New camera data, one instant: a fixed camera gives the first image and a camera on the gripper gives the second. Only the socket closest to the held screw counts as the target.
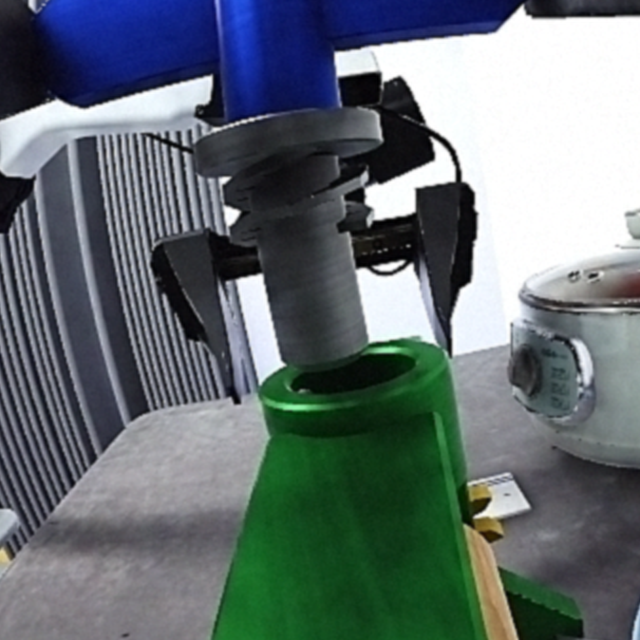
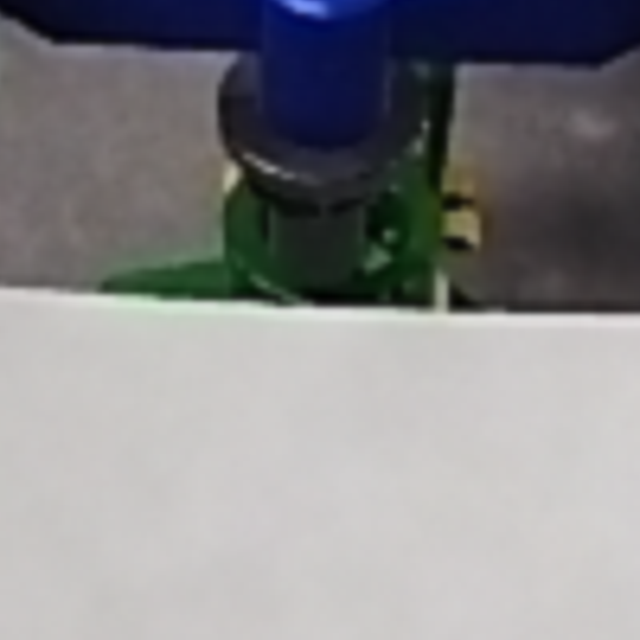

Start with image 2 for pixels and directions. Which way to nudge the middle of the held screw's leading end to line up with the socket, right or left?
Right
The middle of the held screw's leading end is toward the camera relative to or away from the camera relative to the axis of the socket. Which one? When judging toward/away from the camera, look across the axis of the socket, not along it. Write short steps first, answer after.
Image 2: leading end at (315, 256), socket at (333, 216)
Image 1: leading end at (327, 360), socket at (351, 368)
Let g be the gap along the axis, d the offset away from image 2's camera, and s the offset to the right in image 2
s ≈ -2.1 mm
In image 2 it looks -5.2 mm out along the axis: 0.62 g + 0.78 d + 0.01 s = -5.2
In image 1 it looks 1.7 mm out along the axis: 0.96 g + 0.28 d - 0.02 s = 1.7
Solving: g = 4.8 mm, d = -10.4 mm
Answer: Toward
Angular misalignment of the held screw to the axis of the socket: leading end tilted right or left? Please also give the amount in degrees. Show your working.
Leading end at (315, 256)
30 mm back along its center line: (322, 101)
If it were straight, that would be at (323, 98)
The difference has a component of 0.2 px left
At about 8.75 px/mm, that's 0.2 / 8.75 = 0.0 mm
Its upper end leans asin(0.0 / 30) = 0° that way
Answer: 0°
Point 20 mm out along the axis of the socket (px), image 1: (326, 239)
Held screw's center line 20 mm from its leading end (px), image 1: (298, 209)
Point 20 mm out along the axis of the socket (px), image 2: (339, 118)
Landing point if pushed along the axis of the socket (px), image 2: (314, 277)
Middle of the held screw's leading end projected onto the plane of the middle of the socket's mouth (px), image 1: (334, 393)
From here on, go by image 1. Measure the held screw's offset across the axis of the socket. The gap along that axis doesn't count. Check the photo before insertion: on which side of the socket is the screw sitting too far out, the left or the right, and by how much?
The left, 3.2 mm
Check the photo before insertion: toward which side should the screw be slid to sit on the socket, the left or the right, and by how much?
The right, 3.2 mm
